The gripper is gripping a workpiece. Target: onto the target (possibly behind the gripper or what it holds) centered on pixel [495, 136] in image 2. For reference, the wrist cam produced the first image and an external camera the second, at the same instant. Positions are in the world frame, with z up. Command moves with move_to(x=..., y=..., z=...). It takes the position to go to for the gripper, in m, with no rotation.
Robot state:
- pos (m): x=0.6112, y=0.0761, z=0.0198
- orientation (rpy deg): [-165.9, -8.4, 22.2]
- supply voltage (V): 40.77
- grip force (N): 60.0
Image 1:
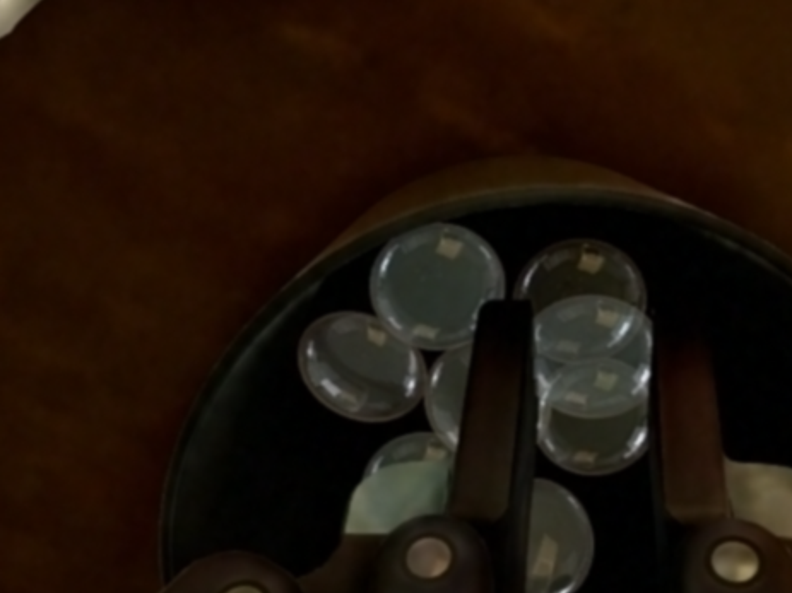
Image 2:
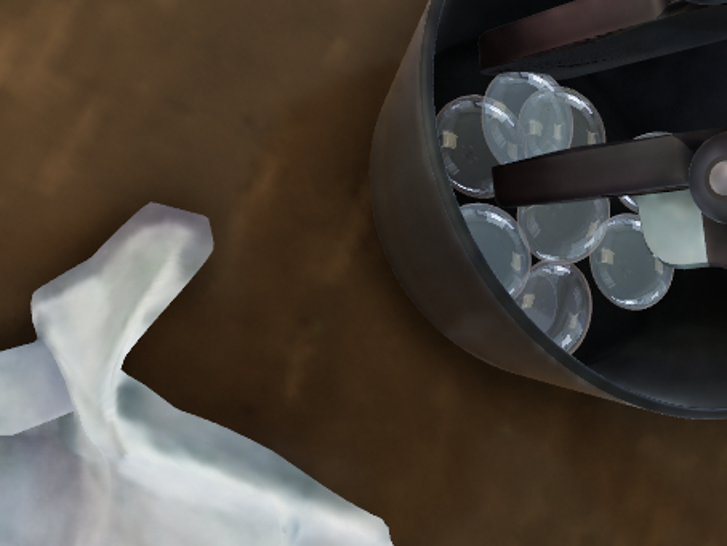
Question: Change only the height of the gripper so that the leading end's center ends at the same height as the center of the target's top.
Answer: move_to(x=0.6112, y=0.0761, z=0.0145)

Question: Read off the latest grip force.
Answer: 60.0 N

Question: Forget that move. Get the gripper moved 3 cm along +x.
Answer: move_to(x=0.6412, y=0.0761, z=0.0198)
